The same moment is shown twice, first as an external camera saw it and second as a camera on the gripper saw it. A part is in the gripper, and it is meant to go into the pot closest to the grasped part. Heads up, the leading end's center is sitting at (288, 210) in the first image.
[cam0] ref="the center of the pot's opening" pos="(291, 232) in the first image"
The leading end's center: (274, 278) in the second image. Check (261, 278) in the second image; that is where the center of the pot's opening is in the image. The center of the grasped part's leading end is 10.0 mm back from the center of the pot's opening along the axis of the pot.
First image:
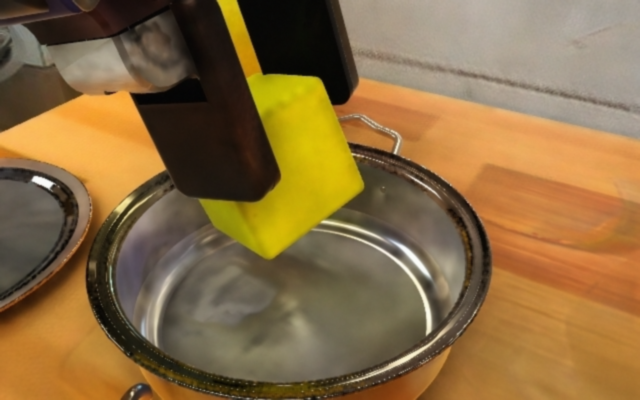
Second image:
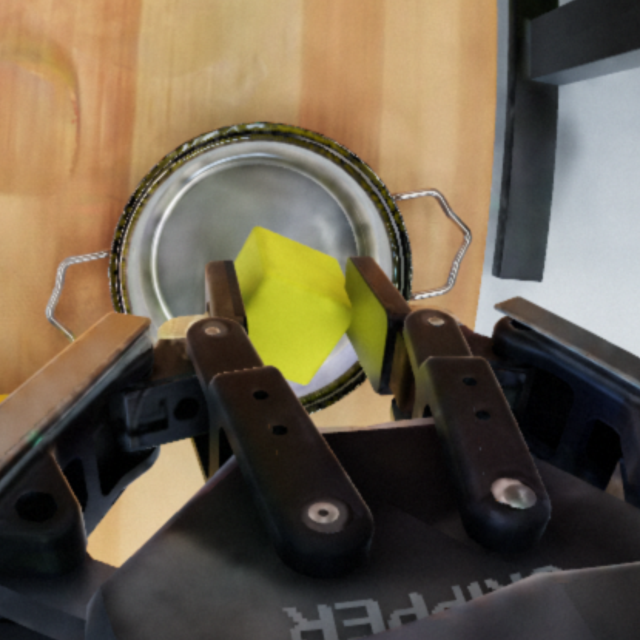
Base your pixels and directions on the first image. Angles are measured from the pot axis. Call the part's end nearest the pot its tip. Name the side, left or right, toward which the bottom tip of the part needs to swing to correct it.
left
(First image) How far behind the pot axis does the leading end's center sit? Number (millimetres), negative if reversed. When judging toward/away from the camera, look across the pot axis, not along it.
-4.0
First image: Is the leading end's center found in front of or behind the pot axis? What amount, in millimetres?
in front, 4.0 mm
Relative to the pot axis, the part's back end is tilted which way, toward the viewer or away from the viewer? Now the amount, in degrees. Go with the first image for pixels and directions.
away, 7.0°
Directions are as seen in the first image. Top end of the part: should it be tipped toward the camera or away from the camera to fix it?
toward
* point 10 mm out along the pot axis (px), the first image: (289, 200)
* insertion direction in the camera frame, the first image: [0.01, 0.82, 0.57]
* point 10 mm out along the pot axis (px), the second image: (262, 284)
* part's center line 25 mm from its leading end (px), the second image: (286, 326)
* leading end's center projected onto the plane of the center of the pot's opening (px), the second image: (273, 273)
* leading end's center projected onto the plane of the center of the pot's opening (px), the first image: (289, 242)
